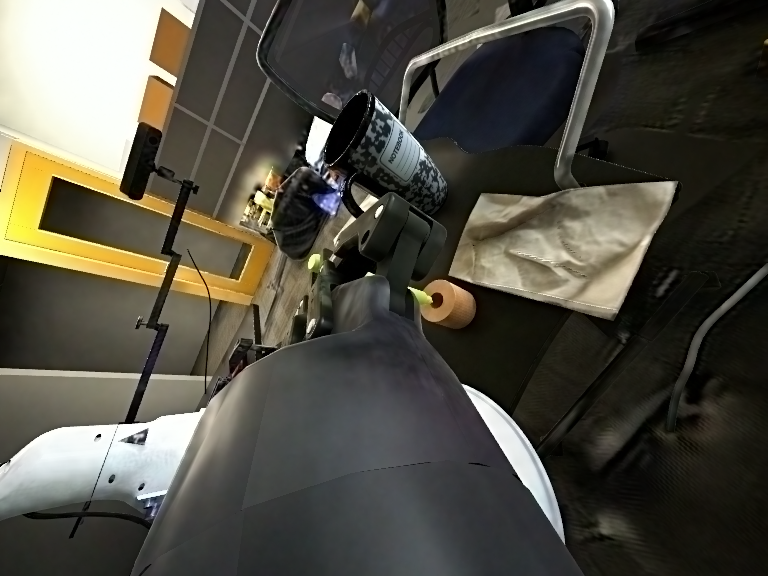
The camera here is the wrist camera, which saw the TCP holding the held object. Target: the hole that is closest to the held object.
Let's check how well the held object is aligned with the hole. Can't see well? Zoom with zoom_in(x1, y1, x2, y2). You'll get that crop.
zoom_in(390, 250, 490, 350)
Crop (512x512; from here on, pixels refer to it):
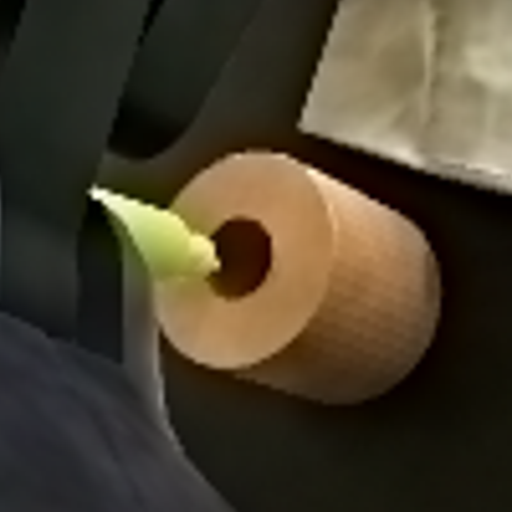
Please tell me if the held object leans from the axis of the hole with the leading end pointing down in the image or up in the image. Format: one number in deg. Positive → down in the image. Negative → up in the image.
-1.7
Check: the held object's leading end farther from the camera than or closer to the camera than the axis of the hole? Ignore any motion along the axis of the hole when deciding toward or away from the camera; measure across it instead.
farther
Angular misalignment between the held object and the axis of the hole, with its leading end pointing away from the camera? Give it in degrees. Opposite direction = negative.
+1.2
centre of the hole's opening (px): (236, 258)
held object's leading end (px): (217, 266)
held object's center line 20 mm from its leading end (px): (156, 246)
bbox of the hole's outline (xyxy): [201, 217, 272, 299]
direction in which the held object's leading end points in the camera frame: [0.73, 0.24, 0.65]
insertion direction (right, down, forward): [0.73, 0.27, 0.63]
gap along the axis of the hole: 2 mm
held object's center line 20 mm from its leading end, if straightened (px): (155, 242)
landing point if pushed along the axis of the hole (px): (222, 268)
